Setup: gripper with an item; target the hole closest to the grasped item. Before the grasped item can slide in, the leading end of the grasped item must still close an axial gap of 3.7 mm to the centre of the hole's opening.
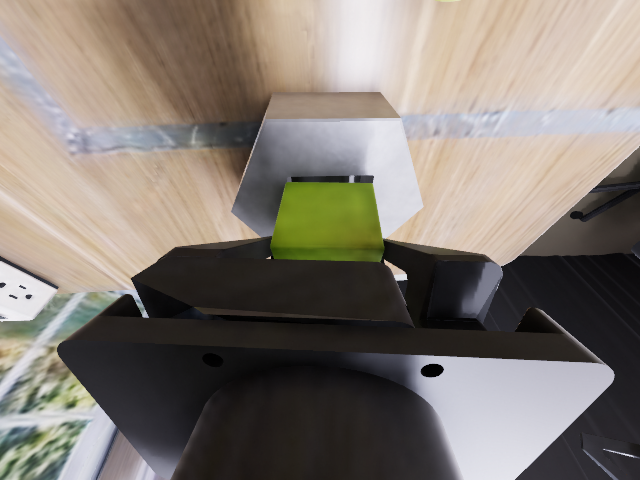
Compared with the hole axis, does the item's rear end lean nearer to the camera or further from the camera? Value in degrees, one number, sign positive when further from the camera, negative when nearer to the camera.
+1.3
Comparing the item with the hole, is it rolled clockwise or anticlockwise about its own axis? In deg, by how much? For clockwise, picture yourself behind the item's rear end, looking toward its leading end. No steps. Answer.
anticlockwise, 1.9°
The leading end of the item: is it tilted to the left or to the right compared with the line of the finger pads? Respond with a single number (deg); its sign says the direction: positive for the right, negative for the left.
+0.3
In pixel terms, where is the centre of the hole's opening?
[329, 209]
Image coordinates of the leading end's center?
[328, 213]
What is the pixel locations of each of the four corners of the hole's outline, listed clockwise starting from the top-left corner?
[286, 176], [374, 175], [361, 234], [293, 236]
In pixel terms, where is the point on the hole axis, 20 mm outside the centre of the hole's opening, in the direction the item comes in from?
[331, 228]
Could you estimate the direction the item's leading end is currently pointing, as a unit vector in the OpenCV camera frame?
[0.05, -0.77, 0.63]
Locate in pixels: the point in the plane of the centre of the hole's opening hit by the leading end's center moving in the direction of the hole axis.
[328, 210]
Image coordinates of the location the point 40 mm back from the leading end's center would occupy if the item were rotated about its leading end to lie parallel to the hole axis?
[333, 256]
